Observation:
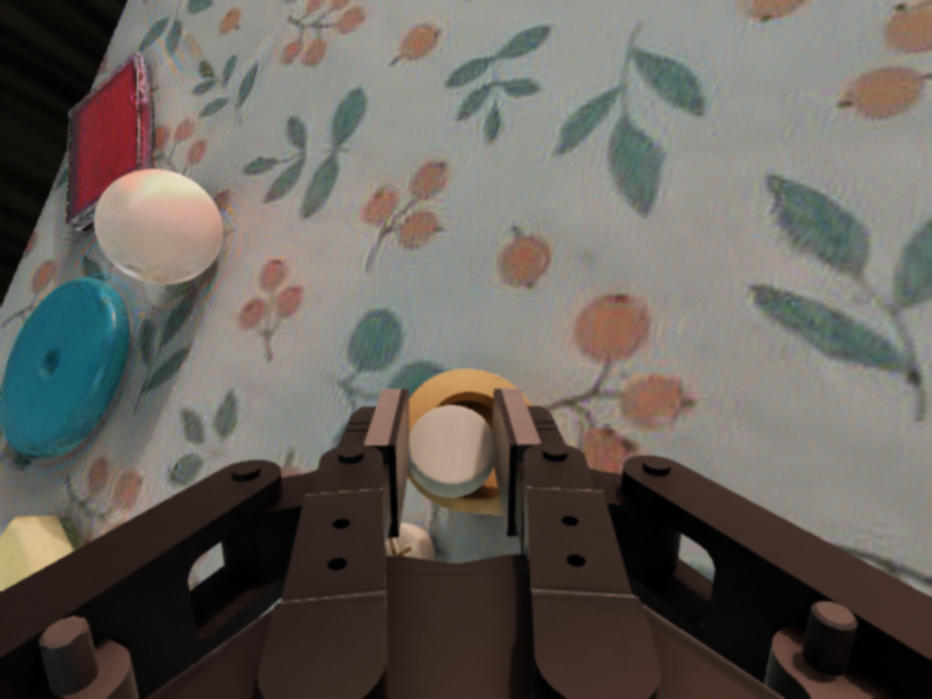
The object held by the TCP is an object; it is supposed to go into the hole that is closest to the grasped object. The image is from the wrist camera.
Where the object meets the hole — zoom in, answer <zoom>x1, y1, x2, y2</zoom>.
<zoom>330, 350, 600, 620</zoom>
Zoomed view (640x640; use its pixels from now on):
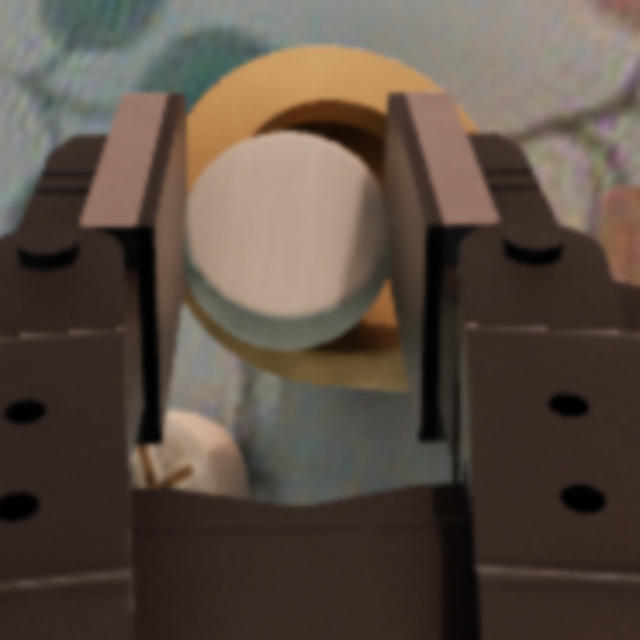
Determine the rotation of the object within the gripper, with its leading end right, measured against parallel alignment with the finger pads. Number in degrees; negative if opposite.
1
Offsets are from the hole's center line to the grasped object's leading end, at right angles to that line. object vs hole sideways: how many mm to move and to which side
3 mm, right
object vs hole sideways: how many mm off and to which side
3 mm, left
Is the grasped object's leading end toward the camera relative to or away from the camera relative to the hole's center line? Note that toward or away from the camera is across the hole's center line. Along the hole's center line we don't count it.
toward
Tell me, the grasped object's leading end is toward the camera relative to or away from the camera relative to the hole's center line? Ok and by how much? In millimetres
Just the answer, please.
toward, 13 mm
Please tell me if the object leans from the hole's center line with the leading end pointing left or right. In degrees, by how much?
right, 8°
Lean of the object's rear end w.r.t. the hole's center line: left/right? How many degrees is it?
left, 8°
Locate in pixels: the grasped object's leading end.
[287, 255]
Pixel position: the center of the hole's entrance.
[337, 190]
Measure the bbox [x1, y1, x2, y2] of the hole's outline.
[235, 99, 438, 288]
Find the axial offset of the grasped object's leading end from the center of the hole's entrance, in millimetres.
5 mm
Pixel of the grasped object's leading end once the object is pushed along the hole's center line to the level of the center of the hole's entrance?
[282, 269]
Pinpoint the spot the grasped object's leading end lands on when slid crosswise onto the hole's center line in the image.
[343, 175]
